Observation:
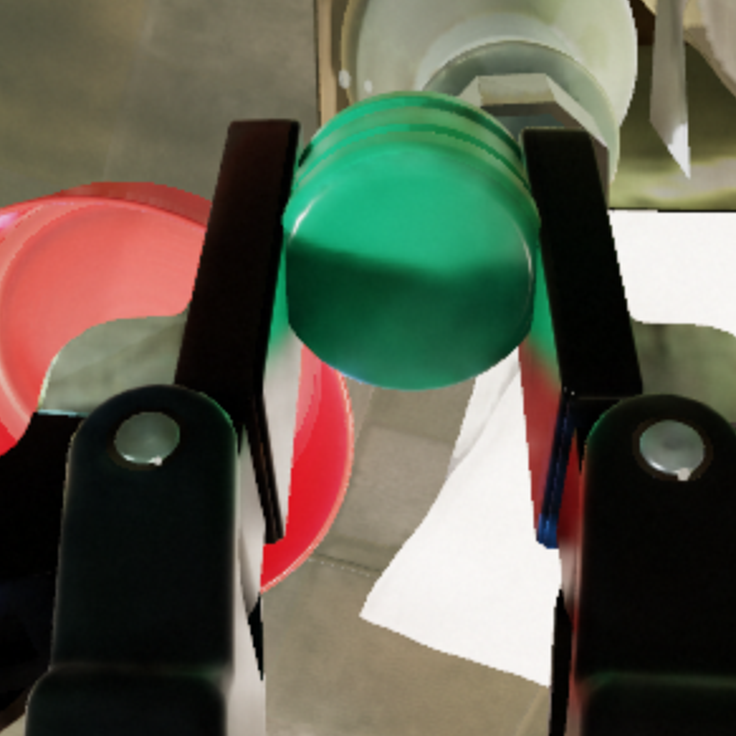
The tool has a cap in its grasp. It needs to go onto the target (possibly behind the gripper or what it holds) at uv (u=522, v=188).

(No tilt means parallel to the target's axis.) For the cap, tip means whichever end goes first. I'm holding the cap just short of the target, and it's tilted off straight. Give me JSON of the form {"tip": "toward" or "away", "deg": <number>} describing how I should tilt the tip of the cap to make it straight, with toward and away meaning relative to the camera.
{"tip": "away", "deg": 3}

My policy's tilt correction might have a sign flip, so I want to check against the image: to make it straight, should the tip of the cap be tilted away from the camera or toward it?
The tip should be tilted away from the camera.

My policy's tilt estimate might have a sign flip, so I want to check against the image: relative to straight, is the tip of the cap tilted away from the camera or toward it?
The tip is tilted toward the camera.

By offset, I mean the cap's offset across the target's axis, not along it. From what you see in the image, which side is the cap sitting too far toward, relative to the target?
The left

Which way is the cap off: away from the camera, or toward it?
toward

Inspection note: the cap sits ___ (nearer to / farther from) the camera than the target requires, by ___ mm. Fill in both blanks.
Nearer to, 2.0 mm

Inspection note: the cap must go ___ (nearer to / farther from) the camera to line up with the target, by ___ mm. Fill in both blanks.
Farther from, 2.0 mm
